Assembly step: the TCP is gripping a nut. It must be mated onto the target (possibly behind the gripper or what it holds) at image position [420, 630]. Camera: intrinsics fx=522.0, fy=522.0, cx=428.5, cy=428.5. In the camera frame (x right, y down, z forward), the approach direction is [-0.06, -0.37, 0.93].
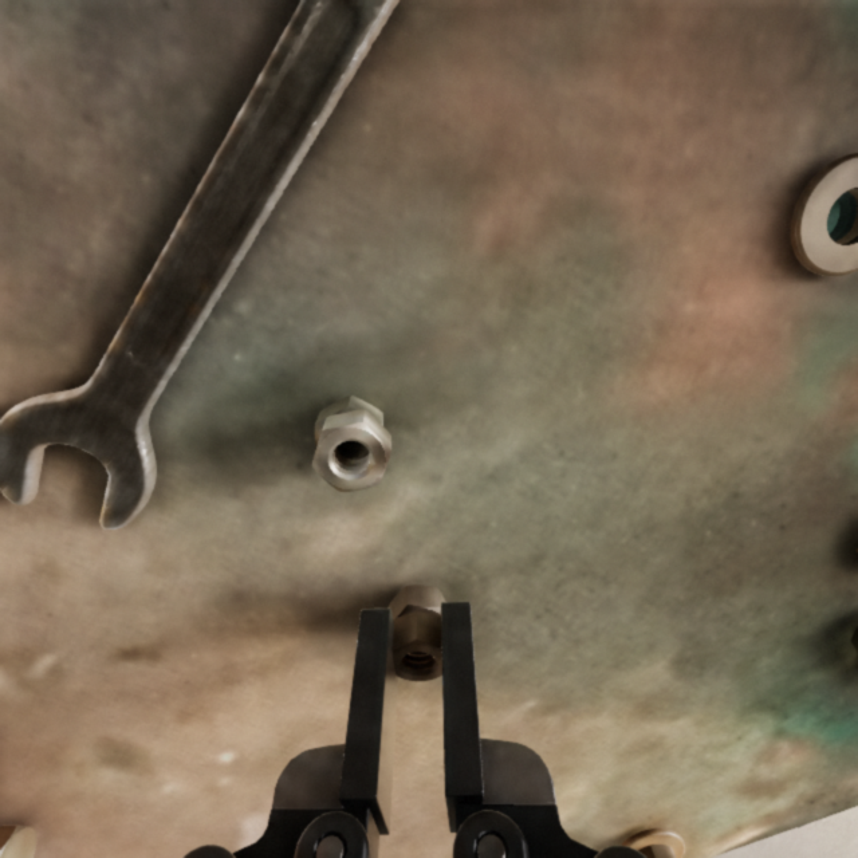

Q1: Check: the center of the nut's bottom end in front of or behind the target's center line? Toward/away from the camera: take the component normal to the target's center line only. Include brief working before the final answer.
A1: Leading end at (419, 630), target at (420, 630)
Gap along the axis ≈ 3.7 mm
Pushed straight on, it lands at (418, 620)
Its miss has a component of 10.5 px toward the viewer
Scale that way ≈ 3.14 px/mm
Offset = 10.5 / 3.14 = 3.3 mm
Final answer: In front

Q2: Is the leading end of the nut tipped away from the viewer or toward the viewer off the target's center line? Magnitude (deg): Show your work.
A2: If it were straight, the nut would be seen about 43° from end-on
It's seen about 54° from end-on
Its back end leans 54 - 43 = 11° away from the viewer, so its leading end points toward the viewer
Final answer: 11 degrees toward

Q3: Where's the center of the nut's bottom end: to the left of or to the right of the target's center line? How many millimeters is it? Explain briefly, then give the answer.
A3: Leading end at (419, 630), target at (420, 630)
Gap along the axis ≈ 3.7 mm
Pushed straight on, it lands at (418, 620)
Its miss has a component of 0.9 px to the left
Scale that way ≈ 3.99 px/mm
Offset = 0.9 / 3.99 = 0.2 mm
Final answer: 0.2 mm left

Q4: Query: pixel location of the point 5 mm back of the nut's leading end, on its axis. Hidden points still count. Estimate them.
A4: (418, 649)

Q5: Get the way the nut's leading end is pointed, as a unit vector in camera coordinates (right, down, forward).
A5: [0.00, -0.54, 0.84]

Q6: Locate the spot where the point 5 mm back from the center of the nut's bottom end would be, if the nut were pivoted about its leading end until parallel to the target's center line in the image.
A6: (420, 646)

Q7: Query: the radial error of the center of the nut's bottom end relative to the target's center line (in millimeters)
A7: 3.4
